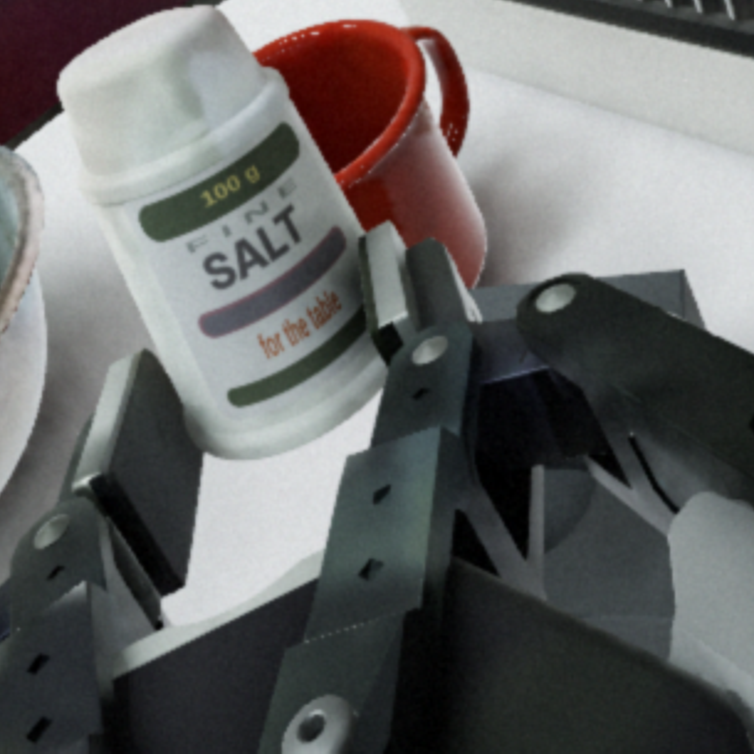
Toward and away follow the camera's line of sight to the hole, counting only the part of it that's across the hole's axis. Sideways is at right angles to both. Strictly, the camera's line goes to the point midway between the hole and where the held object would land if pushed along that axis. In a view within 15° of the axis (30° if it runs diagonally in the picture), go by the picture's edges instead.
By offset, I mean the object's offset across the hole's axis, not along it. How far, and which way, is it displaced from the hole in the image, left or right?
22.9 mm left
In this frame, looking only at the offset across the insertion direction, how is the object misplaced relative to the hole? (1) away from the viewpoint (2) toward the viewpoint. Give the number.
2
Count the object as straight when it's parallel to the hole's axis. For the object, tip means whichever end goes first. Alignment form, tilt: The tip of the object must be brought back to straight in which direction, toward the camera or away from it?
The tip must be brought back 15° away from the camera.
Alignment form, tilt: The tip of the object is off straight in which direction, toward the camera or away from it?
The tip is off straight by 15° toward the camera.
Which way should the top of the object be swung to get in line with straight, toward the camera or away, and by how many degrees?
Toward the camera, 15°
